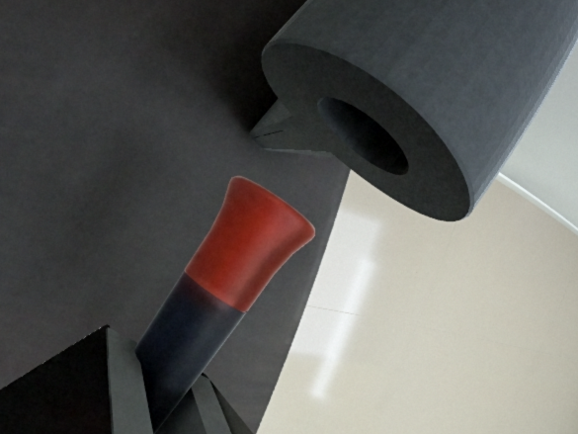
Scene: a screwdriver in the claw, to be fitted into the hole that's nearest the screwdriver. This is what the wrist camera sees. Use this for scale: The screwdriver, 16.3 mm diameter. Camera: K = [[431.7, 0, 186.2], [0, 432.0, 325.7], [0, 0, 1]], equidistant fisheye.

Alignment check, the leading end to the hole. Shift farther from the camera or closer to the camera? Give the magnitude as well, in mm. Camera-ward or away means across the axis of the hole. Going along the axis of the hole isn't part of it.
0 mm
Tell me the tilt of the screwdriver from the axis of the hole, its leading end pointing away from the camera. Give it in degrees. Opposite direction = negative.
+1
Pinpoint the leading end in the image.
(275, 202)
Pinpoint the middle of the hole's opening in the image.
(362, 136)
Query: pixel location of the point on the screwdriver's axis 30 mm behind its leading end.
(173, 351)
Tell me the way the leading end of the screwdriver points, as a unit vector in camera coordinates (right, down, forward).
[0.55, -0.80, -0.22]
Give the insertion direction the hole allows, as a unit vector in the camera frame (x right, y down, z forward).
[0.61, -0.75, -0.25]
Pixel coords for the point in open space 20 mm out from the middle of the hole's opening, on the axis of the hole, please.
(288, 227)
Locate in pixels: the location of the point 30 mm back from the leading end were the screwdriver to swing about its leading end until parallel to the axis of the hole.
(163, 341)
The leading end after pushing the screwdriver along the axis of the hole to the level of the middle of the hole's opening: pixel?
(342, 121)
